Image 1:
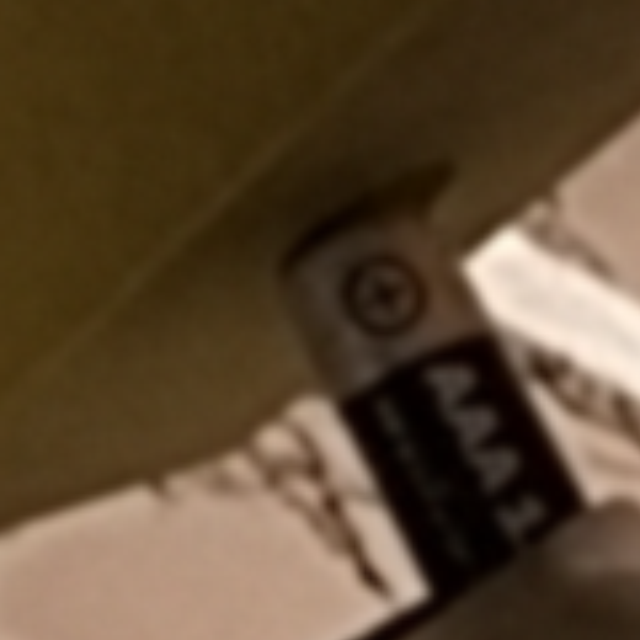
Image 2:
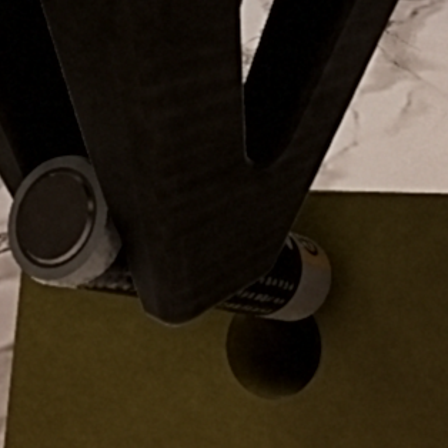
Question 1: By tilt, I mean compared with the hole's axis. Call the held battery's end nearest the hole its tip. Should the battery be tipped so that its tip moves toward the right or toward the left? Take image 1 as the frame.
Its tip should move toward the left.
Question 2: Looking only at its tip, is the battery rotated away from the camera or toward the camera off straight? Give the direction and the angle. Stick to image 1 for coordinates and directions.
Away from the camera, 3°
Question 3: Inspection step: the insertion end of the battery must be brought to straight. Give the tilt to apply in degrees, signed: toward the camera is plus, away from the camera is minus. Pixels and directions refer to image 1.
3°
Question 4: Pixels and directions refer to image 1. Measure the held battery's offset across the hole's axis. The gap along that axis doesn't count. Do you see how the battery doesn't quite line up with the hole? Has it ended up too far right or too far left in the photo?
It's ended up too far left.
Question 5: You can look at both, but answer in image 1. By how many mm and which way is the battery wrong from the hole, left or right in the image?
1.3 mm left
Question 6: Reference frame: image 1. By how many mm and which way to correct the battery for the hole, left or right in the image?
1.3 mm right
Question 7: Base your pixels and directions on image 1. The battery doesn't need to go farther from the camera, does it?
Yes, it does.
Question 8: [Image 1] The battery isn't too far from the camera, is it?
No, it isn't.
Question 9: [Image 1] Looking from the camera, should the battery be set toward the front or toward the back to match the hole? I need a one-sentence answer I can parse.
It should be set toward the back.
